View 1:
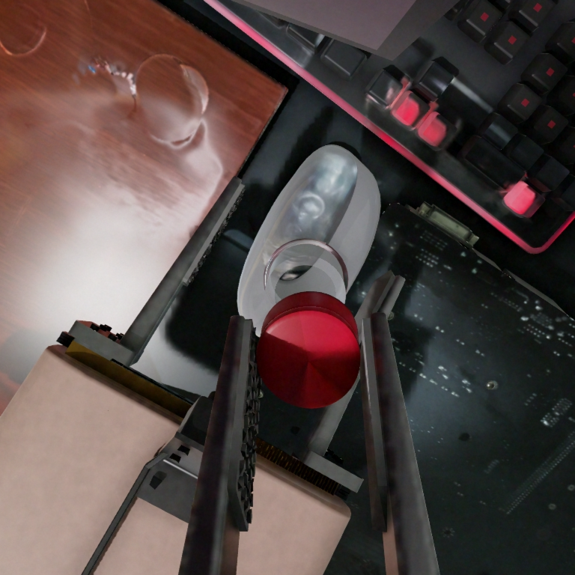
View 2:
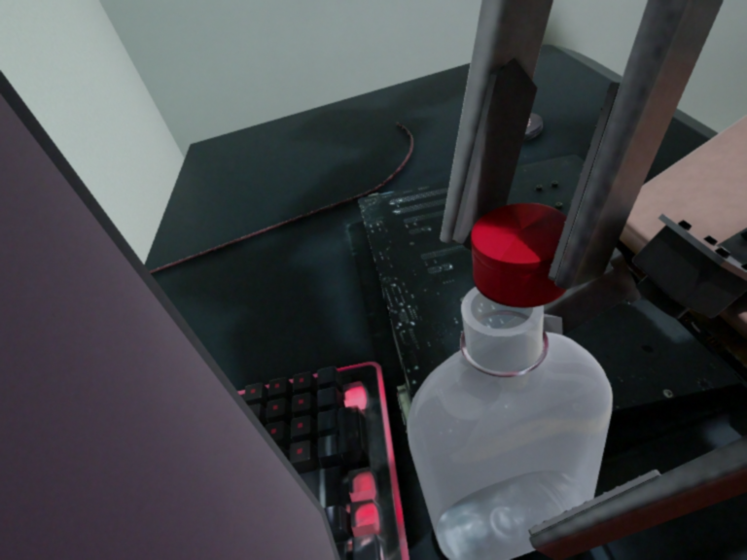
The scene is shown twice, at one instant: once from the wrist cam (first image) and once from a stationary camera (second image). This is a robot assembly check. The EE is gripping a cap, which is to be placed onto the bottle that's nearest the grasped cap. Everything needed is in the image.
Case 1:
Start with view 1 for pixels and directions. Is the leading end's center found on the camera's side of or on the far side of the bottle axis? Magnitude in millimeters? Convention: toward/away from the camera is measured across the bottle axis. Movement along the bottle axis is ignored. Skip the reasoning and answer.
Far side, 12.9 mm

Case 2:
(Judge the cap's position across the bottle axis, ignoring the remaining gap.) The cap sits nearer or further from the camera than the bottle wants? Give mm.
Further, 12.9 mm.

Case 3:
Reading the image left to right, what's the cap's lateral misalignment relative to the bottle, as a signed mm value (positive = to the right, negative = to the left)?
+1.8 mm

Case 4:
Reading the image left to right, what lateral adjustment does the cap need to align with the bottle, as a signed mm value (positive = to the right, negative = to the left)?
-1.8 mm
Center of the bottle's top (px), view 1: [305, 295]
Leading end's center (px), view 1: [310, 338]
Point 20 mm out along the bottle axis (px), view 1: [304, 316]
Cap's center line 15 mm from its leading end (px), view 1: [308, 357]
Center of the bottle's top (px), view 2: [501, 306]
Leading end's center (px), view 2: [521, 273]
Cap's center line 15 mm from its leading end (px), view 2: [521, 237]
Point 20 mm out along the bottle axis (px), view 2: [498, 257]
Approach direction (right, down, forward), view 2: [0.22, 0.73, 0.64]
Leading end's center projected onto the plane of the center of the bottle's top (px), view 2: [521, 281]
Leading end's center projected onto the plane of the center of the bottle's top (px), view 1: [310, 334]
